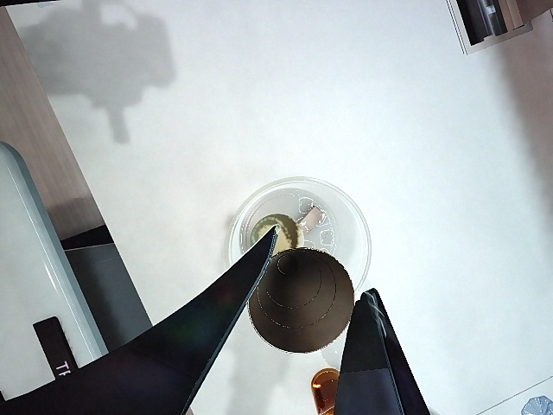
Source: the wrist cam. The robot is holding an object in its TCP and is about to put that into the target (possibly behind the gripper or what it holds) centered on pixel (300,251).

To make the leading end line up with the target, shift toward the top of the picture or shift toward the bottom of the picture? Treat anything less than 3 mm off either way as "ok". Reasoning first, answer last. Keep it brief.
Leading end at (277, 240), target at (300, 251)
Gap along the axis ≈ 9.2 mm
Pushed straight in, it lands at (276, 239)
Its miss has a component of 13.0 px toward the top of the picture
Scale that way ≈ 0.98 px/mm
Offset = 13.0 / 0.98 = 13.3 mm
Final answer: down

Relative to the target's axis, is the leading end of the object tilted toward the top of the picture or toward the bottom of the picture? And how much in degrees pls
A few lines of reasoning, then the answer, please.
Leading end at (277, 240)
50 mm back along its center line: (282, 254)
If it were straight, that would be at (282, 253)
The difference has a component of 0.5 px toward the bottom of the picture
At about 1.34 px/mm, that's 0.5 / 1.34 = 0.4 mm
Its back end leans asin(0.4 / 50) = 0° that way
Final answer: 0°

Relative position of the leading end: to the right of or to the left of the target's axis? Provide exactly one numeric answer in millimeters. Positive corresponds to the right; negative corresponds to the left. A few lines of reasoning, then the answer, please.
Leading end at (277, 240), target at (300, 251)
Gap along the axis ≈ 9.2 mm
Pushed straight in, it lands at (276, 239)
Its miss has a component of 23.9 px to the left
Scale that way ≈ 0.98 px/mm
Offset = 23.9 / 0.98 = 24.4 mm
Final answer: -24.4
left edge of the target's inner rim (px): (228, 253)
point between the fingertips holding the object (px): (313, 261)
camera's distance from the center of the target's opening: 23.0 cm
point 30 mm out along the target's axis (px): (306, 259)
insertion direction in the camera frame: [-0.08, -0.04, 1.00]
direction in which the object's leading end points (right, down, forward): [-0.08, -0.05, 1.00]
